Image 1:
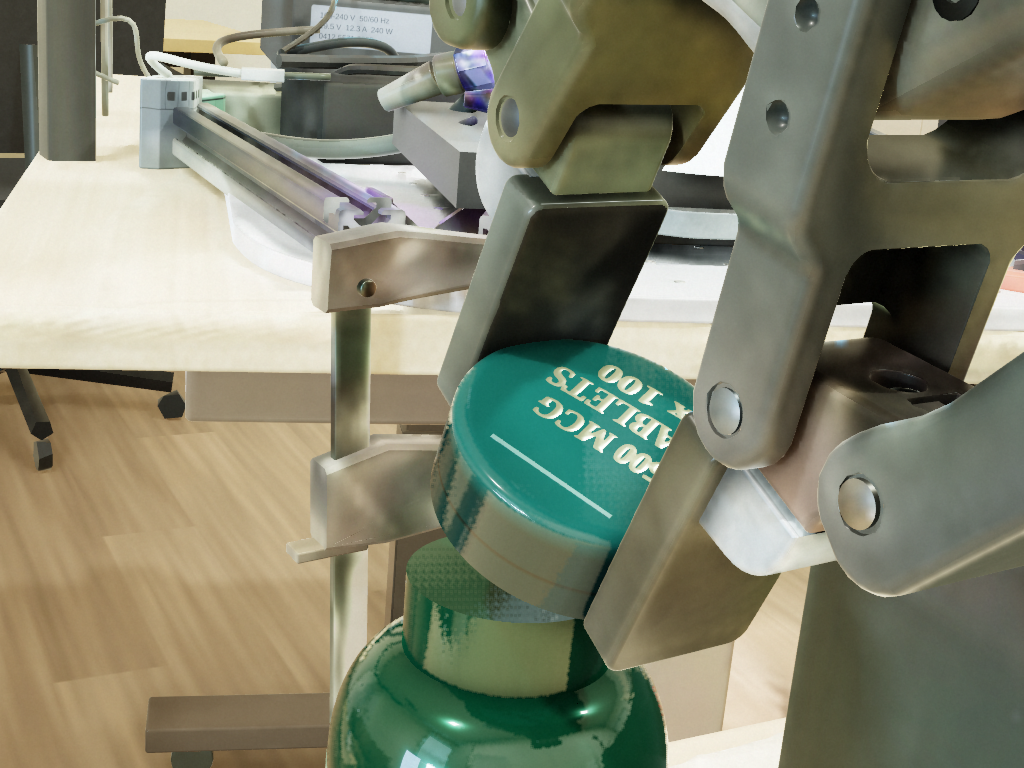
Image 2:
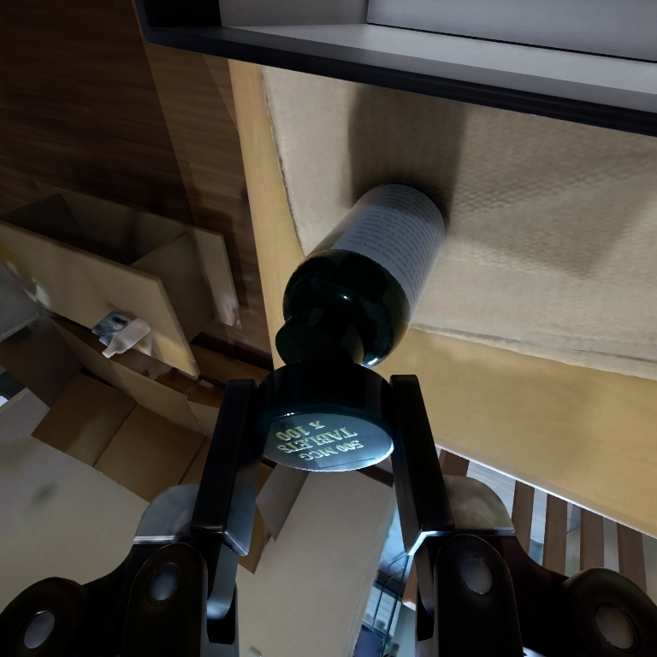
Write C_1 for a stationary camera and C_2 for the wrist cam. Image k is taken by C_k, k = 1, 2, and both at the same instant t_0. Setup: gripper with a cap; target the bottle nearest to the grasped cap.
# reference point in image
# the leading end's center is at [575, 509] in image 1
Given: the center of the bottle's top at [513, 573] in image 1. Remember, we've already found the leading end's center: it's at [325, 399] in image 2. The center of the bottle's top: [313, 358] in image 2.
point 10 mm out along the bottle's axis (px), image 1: [518, 508]
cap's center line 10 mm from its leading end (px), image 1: [596, 454]
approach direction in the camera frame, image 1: [-0.08, 0.95, 0.29]
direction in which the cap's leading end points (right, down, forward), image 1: [-0.24, 0.75, 0.61]
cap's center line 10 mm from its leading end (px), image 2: [324, 431]
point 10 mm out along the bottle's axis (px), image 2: [299, 380]
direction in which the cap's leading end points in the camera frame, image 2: [0.02, -0.72, 0.69]
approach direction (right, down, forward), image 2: [0.42, -0.64, 0.65]
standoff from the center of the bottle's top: 14.1 mm
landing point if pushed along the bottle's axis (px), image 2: [344, 365]
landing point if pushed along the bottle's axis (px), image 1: [566, 604]
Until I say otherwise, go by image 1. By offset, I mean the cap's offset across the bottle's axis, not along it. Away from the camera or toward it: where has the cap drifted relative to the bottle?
Toward it
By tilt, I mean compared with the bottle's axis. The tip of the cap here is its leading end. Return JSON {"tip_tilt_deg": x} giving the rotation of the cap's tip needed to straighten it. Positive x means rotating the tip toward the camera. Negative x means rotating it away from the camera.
{"tip_tilt_deg": 21.1}
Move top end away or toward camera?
away
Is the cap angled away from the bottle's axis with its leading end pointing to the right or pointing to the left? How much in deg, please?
10.7° left
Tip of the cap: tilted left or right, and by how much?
Left by 10.7°
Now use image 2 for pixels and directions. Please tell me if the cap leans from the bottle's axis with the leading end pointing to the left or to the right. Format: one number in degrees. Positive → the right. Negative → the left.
-22.7
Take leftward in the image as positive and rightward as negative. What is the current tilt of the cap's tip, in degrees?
22.7°
